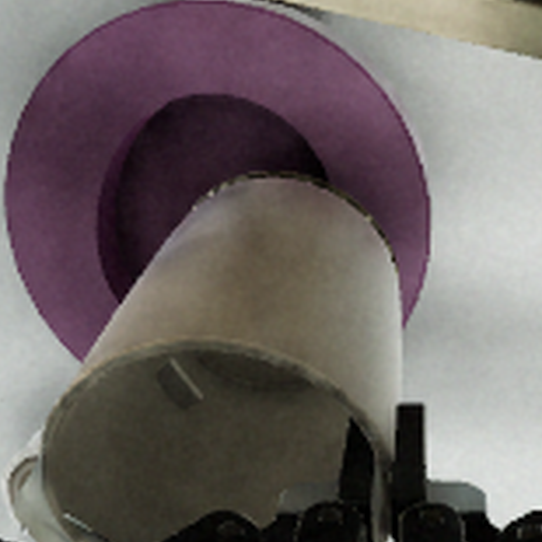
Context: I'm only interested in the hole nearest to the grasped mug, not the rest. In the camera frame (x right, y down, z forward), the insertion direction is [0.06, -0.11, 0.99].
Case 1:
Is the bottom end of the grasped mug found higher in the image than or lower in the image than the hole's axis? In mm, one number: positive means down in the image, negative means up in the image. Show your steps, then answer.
Leading end at (273, 291), hole at (205, 224)
Gap along the axis ≈ 5.6 mm
Pushed straight in, it lands at (276, 285)
Its miss has a component of 58.3 px down in the image
Scale that way ≈ 2.93 px/mm
Offset = 58.3 / 2.93 = 19.9 mm
Final answer: +19.9
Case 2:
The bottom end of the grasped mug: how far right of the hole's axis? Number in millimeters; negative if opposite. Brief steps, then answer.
Leading end at (273, 291), hole at (205, 224)
Gap along the axis ≈ 5.6 mm
Pushed straight in, it lands at (276, 285)
Its miss has a component of 68.4 px right
Scale that way ≈ 3.03 px/mm
Offset = 68.4 / 3.03 = 22.6 mm
Final answer: +22.6
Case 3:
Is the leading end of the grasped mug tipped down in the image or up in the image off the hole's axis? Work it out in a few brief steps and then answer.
Leading end at (273, 291)
50 mm back along its center line: (243, 371)
If it were straight, that would be at (241, 356)
The difference has a component of 16.0 px down in the image
At about 3.34 px/mm, that's 16.0 / 3.34 = 4.8 mm
Its back end leans asin(4.8 / 50) = 6° that way, so its leading end points up in the image
Final answer: up
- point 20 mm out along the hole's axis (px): (189, 243)
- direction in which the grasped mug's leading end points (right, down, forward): [0.06, -0.21, 0.98]
